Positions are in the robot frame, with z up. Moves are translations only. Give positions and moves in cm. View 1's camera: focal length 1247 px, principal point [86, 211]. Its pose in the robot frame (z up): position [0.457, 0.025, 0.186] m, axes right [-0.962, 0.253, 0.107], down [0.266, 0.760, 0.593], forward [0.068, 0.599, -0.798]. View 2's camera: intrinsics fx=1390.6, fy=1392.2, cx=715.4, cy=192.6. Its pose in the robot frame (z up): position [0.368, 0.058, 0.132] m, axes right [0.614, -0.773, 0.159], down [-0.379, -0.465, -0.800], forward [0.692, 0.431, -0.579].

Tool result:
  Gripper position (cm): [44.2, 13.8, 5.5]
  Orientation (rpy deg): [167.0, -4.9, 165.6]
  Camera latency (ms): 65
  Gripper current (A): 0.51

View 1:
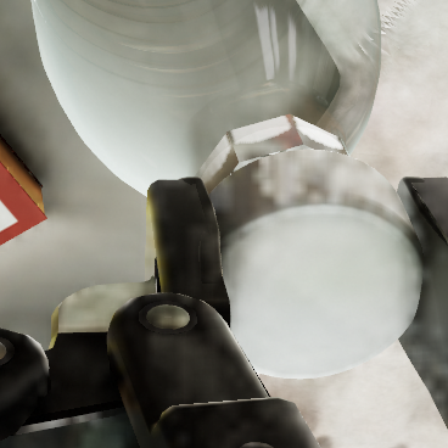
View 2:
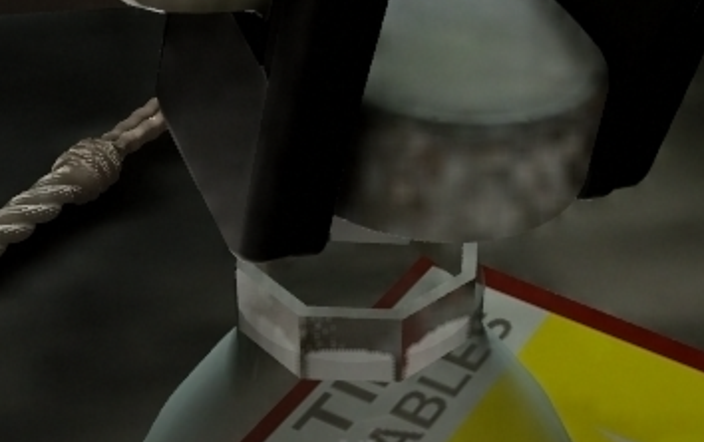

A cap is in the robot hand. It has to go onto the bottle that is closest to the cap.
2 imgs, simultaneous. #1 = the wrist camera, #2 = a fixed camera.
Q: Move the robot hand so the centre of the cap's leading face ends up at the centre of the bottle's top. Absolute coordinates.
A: [44.1, 14.6, 3.9]
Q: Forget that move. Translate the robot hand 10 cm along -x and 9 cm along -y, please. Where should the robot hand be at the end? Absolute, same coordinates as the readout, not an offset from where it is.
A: [34.2, 4.8, 5.5]
